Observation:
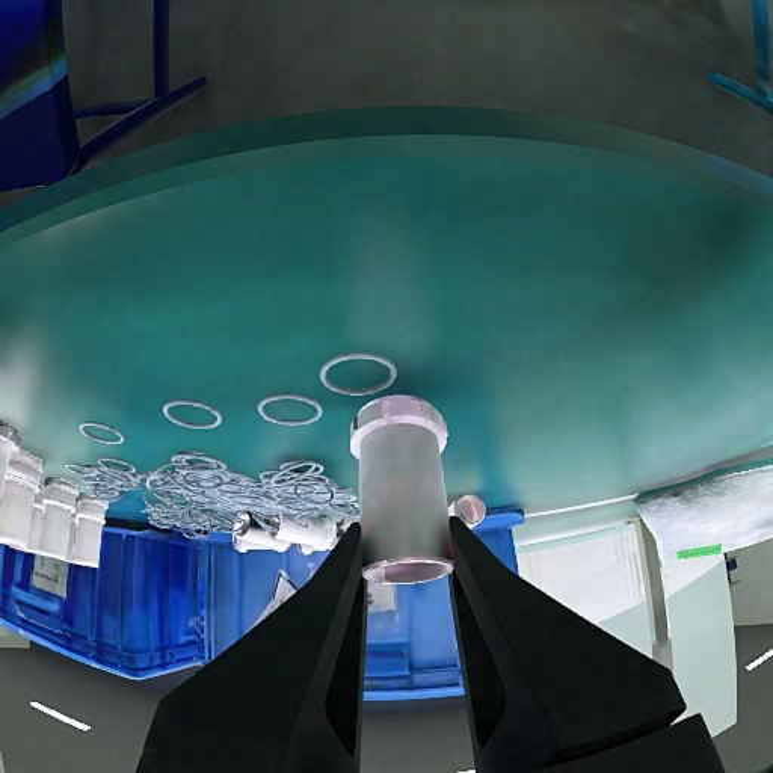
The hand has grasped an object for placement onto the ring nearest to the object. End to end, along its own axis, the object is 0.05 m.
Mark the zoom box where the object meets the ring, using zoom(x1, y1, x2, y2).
zoom(220, 270, 610, 660)
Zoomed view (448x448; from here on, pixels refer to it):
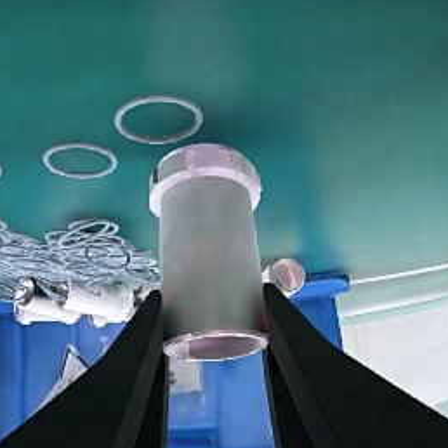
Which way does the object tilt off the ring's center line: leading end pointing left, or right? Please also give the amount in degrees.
Right, 0.8°
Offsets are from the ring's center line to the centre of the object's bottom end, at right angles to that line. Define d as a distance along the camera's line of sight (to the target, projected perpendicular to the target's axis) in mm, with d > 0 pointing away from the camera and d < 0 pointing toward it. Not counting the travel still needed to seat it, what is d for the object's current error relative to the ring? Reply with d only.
10.8
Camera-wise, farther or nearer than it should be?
Farther
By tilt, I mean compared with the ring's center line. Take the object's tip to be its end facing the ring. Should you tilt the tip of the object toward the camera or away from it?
toward
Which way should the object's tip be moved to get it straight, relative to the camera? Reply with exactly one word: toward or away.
toward
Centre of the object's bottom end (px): (202, 172)
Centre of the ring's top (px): (158, 123)
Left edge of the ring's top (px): (114, 125)
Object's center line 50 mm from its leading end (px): (215, 347)
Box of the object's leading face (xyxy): [155, 141, 249, 199]
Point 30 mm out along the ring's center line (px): (162, 229)
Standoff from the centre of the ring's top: 10.5 mm
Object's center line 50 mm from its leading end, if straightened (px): (216, 354)
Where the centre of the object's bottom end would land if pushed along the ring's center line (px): (200, 139)
